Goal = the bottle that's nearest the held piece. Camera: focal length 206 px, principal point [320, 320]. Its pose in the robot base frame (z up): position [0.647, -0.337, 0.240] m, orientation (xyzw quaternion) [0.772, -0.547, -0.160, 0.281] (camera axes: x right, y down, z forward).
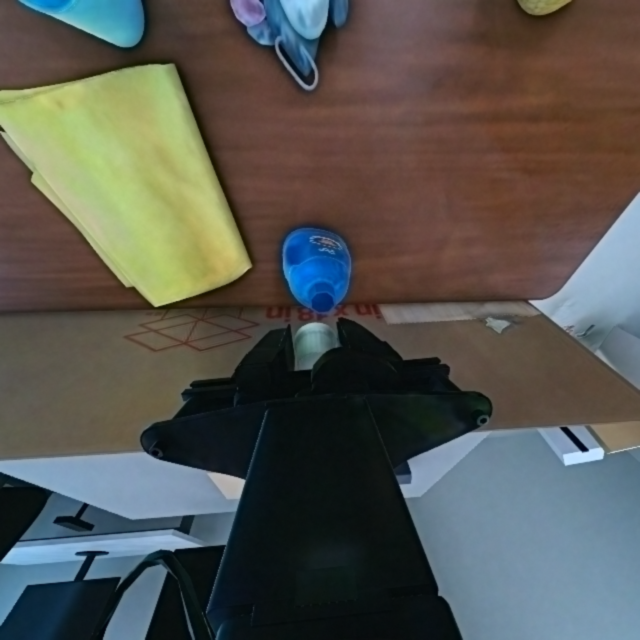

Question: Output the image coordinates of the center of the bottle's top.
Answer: [322, 302]

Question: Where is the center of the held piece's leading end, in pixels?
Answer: [315, 339]

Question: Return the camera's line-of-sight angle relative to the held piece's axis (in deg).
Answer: 38

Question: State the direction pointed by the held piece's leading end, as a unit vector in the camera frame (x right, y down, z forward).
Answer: [-0.06, -0.53, 0.84]

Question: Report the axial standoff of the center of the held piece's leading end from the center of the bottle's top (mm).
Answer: 32.9

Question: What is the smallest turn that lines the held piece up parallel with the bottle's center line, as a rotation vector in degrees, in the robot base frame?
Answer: [2, -5, 0]

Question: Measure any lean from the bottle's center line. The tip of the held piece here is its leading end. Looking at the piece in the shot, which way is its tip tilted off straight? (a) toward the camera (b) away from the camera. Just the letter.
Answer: b

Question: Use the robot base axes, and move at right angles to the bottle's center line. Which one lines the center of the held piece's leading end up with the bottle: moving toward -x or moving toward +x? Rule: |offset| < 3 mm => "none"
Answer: +x

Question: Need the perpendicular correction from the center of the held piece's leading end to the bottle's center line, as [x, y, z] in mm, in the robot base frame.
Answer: [7.4, -4.5, 0.0]

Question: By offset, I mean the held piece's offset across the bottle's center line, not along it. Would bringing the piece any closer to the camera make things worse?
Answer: No

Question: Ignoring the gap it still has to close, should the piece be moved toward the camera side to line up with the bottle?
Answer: Yes

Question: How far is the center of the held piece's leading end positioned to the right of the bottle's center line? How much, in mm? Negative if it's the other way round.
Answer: -7.1

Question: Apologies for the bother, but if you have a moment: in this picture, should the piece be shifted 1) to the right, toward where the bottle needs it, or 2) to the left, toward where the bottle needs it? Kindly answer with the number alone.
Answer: 1

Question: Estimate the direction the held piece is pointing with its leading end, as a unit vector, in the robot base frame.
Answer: [-0.09, -0.03, -1.00]
